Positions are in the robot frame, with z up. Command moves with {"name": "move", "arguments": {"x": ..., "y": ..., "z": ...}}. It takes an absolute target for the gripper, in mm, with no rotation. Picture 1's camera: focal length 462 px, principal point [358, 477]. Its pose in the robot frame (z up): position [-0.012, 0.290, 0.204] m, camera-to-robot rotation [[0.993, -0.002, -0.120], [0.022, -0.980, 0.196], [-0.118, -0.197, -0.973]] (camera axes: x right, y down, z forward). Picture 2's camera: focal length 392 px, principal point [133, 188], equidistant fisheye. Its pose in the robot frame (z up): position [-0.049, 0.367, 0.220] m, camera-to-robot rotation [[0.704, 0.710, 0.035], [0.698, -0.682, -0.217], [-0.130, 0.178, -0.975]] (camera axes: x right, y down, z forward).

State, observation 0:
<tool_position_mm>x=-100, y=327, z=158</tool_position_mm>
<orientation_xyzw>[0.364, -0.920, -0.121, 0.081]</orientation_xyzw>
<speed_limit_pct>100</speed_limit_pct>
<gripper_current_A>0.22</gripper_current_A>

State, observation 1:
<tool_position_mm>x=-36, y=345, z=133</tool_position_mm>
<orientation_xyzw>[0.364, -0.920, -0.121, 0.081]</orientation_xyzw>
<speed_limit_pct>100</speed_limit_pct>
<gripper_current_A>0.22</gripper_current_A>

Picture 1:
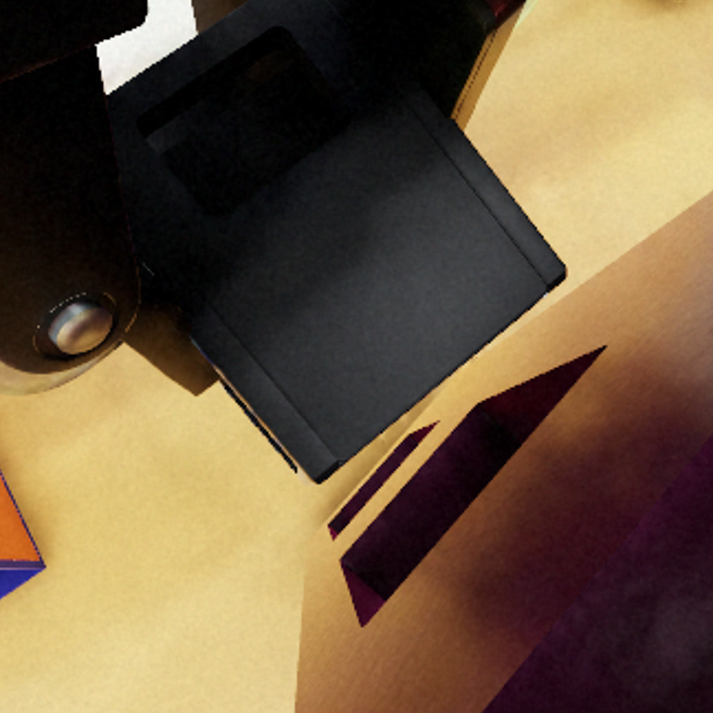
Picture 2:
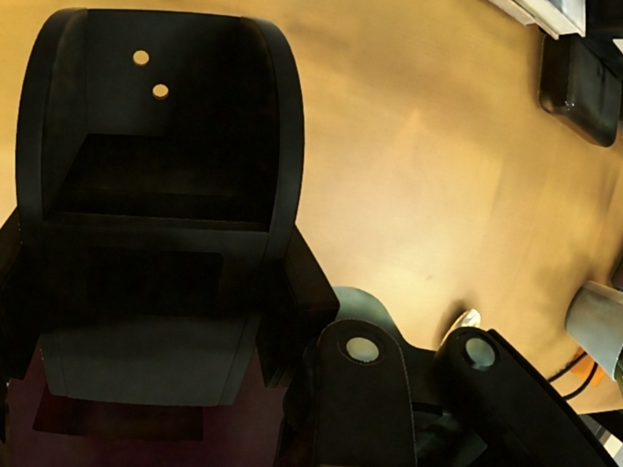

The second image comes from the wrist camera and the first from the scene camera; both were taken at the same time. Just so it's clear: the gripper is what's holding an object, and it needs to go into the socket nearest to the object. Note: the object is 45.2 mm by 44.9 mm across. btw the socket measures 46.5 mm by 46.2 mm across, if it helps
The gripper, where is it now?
x=-36, y=345, z=133
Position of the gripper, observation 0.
x=-100, y=327, z=158
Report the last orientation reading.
[0.364, -0.920, -0.121, 0.081]
